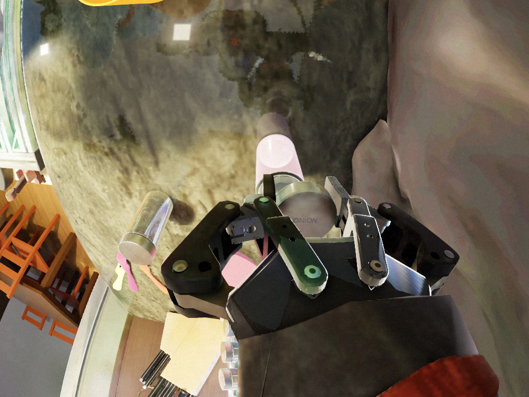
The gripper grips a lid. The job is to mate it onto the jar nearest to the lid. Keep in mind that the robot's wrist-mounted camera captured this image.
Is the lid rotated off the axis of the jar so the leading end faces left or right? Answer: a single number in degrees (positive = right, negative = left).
-2

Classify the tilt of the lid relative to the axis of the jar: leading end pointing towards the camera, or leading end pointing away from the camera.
away

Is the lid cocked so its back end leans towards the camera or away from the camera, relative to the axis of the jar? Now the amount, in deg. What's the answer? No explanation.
towards, 6°

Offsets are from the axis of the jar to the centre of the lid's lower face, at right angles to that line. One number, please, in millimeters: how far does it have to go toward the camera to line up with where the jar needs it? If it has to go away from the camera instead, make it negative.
-10.0 mm

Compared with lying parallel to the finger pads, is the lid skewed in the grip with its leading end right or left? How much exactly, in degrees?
0°
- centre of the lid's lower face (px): (301, 208)
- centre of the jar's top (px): (282, 201)
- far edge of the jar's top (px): (285, 218)
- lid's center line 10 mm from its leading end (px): (304, 217)
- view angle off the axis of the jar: 40°
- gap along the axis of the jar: 23.2 mm
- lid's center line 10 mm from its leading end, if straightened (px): (304, 218)
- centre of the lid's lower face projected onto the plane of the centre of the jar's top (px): (297, 188)
